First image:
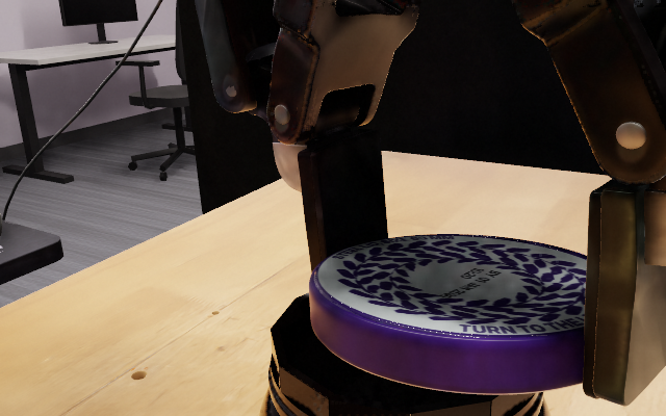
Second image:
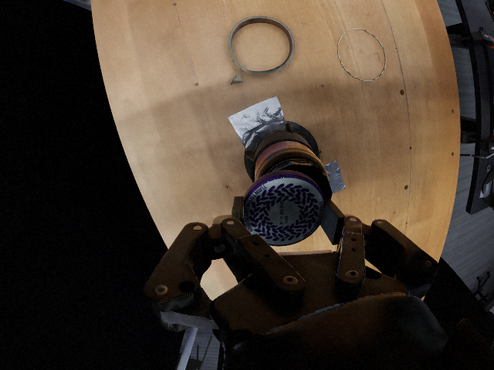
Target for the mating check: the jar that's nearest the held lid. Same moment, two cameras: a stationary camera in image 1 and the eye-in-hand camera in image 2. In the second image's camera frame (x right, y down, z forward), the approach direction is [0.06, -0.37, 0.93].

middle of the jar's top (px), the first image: (404, 328)
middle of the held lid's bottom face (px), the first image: (464, 318)
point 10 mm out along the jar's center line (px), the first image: (404, 288)
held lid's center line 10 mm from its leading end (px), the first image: (465, 273)
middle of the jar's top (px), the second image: (297, 199)
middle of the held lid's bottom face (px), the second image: (282, 207)
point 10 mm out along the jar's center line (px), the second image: (299, 205)
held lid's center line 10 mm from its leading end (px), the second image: (284, 215)
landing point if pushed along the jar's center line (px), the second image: (282, 205)
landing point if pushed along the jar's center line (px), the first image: (463, 337)

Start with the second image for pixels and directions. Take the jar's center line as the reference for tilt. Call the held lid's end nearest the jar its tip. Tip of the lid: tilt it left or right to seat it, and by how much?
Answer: Right by 2°

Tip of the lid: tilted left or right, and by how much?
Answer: Left by 2°

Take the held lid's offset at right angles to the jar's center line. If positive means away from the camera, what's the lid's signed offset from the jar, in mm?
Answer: +1.3 mm

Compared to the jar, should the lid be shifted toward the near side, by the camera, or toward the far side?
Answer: Toward the near side, 1.3 mm.

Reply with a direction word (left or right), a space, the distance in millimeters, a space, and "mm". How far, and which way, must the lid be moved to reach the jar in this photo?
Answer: right 13.2 mm

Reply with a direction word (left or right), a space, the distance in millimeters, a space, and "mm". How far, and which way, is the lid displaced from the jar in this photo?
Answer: left 13.2 mm

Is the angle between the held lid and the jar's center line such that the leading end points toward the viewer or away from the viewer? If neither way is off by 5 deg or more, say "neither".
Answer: toward

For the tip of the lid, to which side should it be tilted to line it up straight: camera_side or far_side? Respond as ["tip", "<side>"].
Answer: ["tip", "far_side"]
